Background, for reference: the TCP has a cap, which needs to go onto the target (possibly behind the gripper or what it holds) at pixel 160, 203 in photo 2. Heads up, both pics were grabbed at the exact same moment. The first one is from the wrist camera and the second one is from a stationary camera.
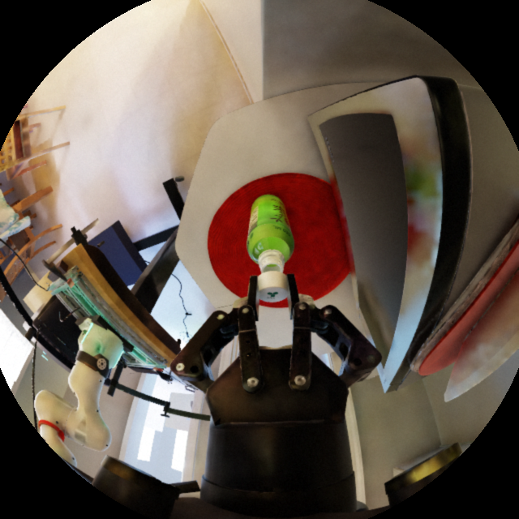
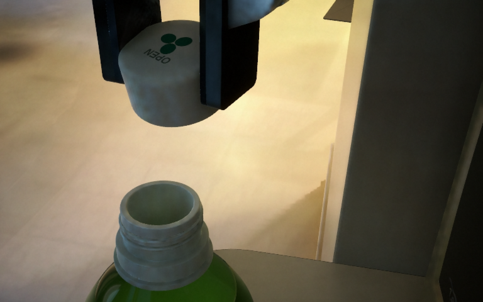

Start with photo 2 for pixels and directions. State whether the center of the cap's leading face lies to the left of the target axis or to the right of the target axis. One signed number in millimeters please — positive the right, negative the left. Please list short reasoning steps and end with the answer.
Leading end at (181, 94), target at (160, 203)
Gap along the axis ≈ 30.9 mm
Pushed straight on, it lands at (184, 178)
Its miss has a component of 25.2 px to the right
Scale that way ≈ 3.14 px/mm
Offset = 25.2 / 3.14 = 8.0 mm
So: +8.0

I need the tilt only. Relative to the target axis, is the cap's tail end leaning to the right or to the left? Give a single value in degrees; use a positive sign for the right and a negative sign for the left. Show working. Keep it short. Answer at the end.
Leading end at (181, 94)
10 mm back along its center line: (174, 68)
If it were straight, that would be at (179, 64)
The difference has a component of 5.4 px to the left
At about 3.47 px/mm, that's 5.4 / 3.47 = 1.6 mm
Its tail end leans asin(1.6 / 10) = 9° that way, so its leading end points to the right
So: -9

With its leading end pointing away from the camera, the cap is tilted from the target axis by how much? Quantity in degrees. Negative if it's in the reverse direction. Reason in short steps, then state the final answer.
If it were straight, the cap would be seen about 63° from end-on
It's seen about 51° from end-on
Its tail end leans 63 - 51 = 12° nearer to the camera, so its leading end points further from the camera
So: +12

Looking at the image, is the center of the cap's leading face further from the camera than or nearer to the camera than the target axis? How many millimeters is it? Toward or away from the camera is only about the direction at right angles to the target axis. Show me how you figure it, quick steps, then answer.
Photo 2: leading end at (181, 94), target at (160, 203)
Photo 1: leading end at (272, 279), target at (272, 271)
Let g be the gap along the axis, d the offset away from photo 2's camera, and s the offset to the right in photo 2
s ≈ 8.0 mm
In photo 2 it looks 31.8 mm out along the axis: 0.79 g + 0.61 d - 0.02 s = 31.8
In photo 1 it looks 7.7 mm out along the axis: 0.62 g - 0.64 d - 0.45 s = 7.7
Solving: g = 30.9 mm, d = 12.3 mm
So: further, 12.3 mm

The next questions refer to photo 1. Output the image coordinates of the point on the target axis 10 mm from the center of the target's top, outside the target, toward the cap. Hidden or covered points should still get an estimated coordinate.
(272, 277)

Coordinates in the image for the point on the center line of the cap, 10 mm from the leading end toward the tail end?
(272, 288)

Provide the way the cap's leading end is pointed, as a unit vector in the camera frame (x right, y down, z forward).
[0.00, -0.77, 0.64]

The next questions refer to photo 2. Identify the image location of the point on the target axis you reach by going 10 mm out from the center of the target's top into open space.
(158, 176)

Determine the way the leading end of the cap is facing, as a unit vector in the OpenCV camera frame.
[0.10, 0.69, 0.72]

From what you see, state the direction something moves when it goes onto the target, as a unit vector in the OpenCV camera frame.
[-0.02, 0.84, 0.54]

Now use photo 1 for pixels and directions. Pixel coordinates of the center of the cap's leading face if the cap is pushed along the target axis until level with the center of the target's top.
(271, 260)
